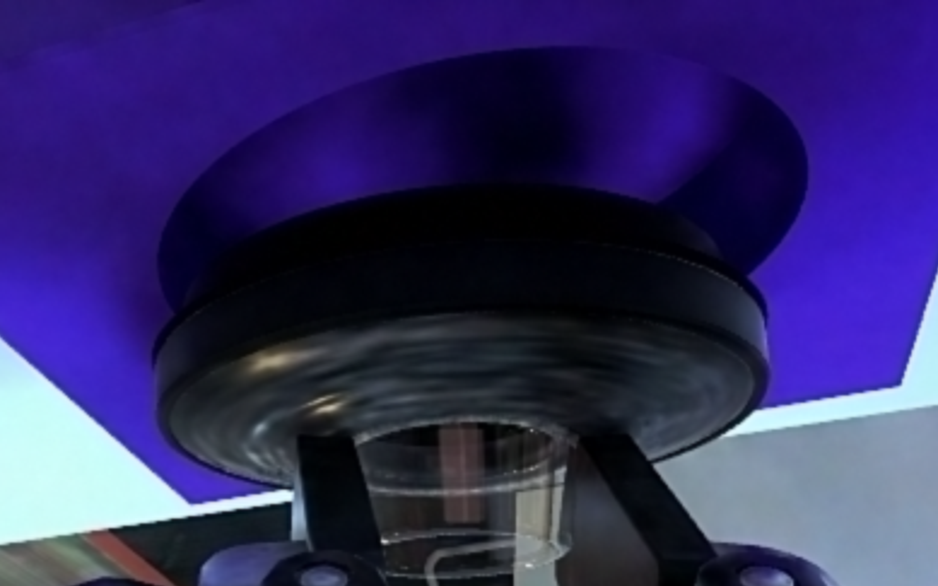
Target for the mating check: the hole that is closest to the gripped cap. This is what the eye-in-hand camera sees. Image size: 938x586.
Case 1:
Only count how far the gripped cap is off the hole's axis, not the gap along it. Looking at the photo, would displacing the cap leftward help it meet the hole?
No
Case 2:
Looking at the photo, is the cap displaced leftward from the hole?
Yes
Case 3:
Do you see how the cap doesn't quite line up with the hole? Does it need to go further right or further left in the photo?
It needs to go further right.
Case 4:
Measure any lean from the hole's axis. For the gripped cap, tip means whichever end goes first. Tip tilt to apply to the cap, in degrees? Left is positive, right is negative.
+3.5°
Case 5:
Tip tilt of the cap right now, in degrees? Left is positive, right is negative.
-3.5°
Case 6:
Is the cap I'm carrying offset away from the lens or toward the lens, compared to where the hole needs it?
It's offset away from the lens.
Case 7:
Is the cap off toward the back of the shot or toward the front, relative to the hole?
Toward the back
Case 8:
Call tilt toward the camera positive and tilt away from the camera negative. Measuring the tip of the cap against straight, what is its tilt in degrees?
+4.4°
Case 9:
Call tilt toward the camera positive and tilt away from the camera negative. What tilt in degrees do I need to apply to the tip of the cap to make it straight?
-4.4°
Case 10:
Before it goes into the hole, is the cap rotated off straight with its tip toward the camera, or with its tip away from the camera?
It's rotated with its tip toward the camera.
